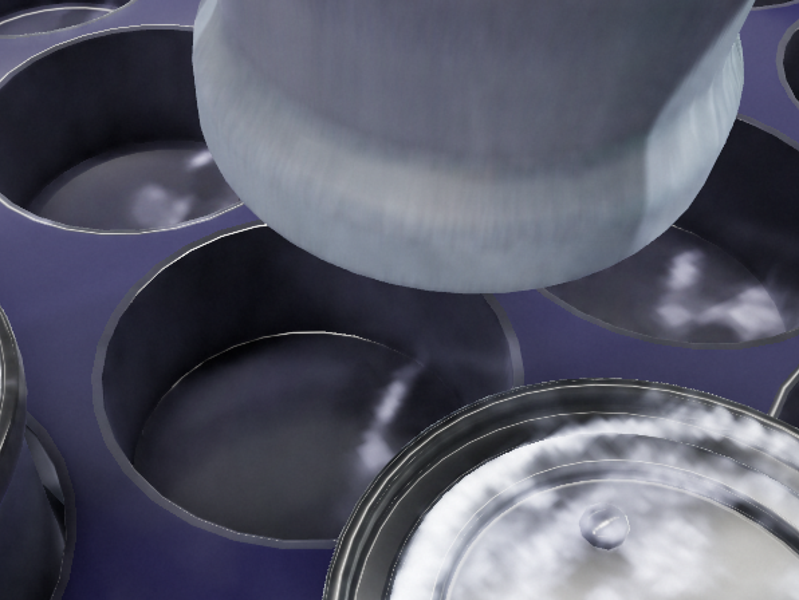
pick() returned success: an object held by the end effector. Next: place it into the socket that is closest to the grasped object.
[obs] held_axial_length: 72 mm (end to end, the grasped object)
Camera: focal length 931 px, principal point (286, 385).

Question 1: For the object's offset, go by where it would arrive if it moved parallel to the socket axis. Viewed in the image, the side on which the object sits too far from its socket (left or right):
Right
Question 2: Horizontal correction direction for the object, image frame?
left
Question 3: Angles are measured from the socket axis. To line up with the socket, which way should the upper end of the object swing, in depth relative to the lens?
Away from the lens
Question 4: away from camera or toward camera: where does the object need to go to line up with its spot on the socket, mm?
toward camera, 8 mm
